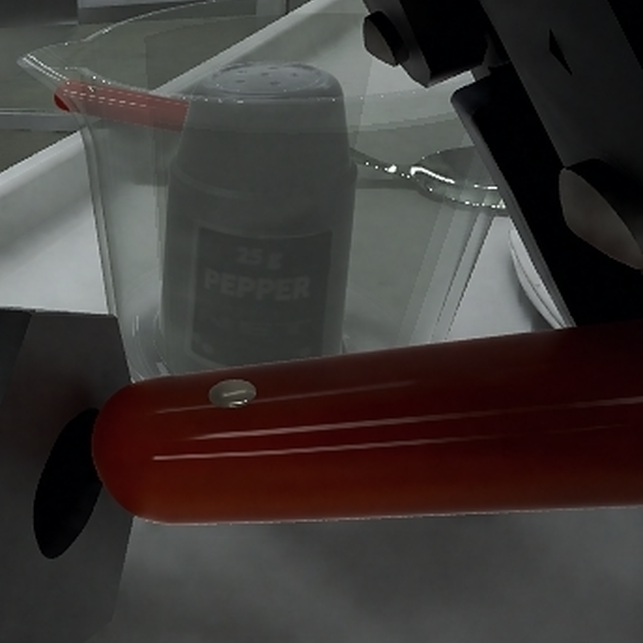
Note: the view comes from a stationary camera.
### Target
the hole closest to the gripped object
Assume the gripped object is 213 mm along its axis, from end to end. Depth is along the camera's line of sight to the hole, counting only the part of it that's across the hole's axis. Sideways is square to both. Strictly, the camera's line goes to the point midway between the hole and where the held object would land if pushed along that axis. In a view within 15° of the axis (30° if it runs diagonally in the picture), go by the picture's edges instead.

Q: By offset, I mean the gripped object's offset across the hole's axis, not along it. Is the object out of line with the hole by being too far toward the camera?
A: No
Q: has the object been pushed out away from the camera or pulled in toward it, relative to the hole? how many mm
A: pushed out away from the camera, 1.6 mm
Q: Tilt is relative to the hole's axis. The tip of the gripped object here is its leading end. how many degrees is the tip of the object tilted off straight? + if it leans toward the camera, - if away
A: +6°
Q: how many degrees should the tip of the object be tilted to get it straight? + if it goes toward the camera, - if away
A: -6°
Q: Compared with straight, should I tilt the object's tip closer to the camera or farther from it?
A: Farther from the camera.
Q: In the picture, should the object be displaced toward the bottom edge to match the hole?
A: Yes
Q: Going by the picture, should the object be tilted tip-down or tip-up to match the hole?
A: tip-up
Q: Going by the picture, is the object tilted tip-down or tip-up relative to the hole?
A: tip-down
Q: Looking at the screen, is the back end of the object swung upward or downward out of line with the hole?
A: upward
